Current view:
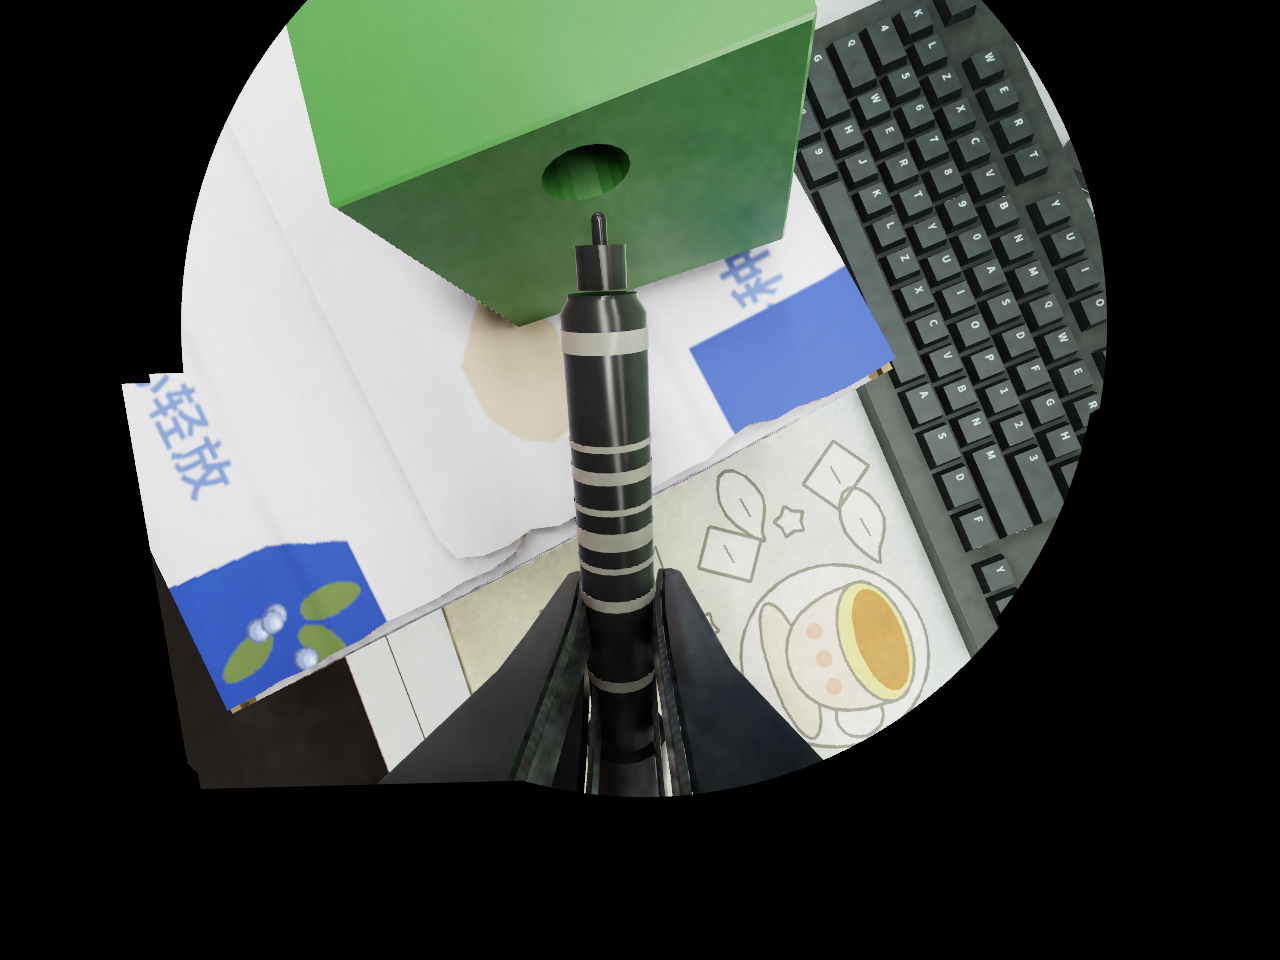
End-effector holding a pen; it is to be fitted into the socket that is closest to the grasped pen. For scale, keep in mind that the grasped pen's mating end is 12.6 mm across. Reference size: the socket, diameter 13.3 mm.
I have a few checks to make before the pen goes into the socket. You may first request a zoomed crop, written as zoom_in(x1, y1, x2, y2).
zoom_in(320, 0, 940, 620)
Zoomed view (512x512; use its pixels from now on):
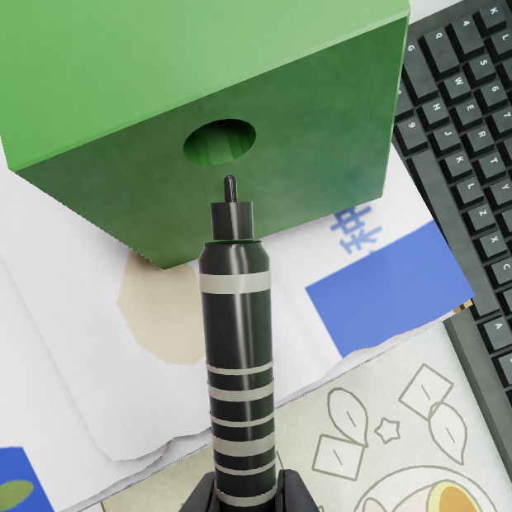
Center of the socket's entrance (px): (219, 143)
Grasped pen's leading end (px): (229, 174)
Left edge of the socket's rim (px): (183, 154)
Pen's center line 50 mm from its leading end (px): (244, 449)
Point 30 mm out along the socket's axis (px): (262, 306)
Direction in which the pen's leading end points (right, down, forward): [-0.03, -0.93, -0.36]
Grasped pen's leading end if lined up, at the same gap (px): (232, 193)
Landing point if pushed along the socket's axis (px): (215, 120)

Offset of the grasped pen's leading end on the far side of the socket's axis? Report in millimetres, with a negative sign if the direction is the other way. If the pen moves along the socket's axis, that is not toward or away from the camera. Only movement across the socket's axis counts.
-7

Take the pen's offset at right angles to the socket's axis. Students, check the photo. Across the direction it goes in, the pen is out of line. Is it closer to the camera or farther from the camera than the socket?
Closer

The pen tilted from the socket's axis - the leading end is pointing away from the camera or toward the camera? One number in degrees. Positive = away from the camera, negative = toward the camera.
-24
